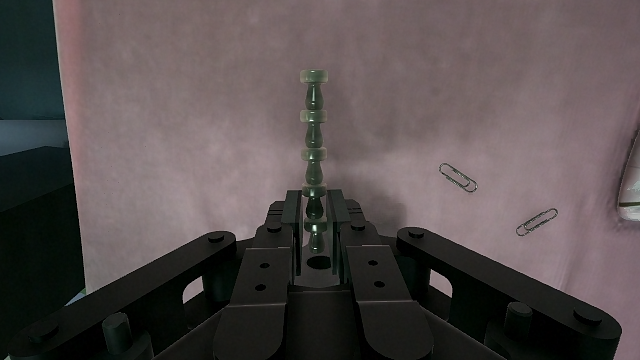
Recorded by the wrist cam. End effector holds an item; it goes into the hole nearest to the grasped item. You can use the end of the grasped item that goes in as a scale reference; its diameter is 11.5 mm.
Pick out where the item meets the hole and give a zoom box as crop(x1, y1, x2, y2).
crop(260, 160, 400, 300)
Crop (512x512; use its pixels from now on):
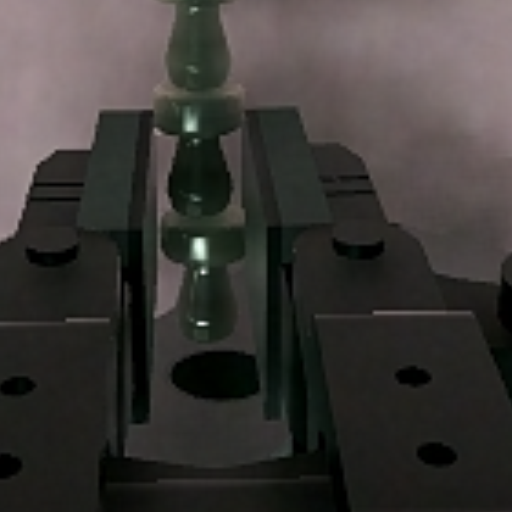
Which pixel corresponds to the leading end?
[207, 334]
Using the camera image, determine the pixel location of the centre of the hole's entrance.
[221, 374]
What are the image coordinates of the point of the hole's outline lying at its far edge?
[221, 350]
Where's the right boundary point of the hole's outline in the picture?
[274, 374]
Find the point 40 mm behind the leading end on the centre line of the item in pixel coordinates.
[202, 26]
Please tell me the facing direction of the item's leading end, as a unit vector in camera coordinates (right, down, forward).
[0.01, 0.97, 0.22]
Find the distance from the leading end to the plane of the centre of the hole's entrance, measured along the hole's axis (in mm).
5.6 mm
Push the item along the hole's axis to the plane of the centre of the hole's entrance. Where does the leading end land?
[207, 374]
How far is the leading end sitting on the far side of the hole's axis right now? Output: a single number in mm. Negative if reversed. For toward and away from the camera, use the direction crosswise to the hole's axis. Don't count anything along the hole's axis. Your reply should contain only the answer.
0.0
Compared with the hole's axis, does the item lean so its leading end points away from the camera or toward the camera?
Toward
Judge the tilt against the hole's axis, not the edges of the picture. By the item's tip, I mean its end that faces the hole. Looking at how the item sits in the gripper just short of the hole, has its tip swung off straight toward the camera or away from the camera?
Its tip has swung 2.2° toward the camera.
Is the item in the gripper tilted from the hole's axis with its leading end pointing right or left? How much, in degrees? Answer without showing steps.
Right, 1.0°
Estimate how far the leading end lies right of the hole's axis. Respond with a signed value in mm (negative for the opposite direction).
-1.9
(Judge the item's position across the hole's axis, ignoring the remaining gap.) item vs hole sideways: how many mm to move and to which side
1.9 mm, right
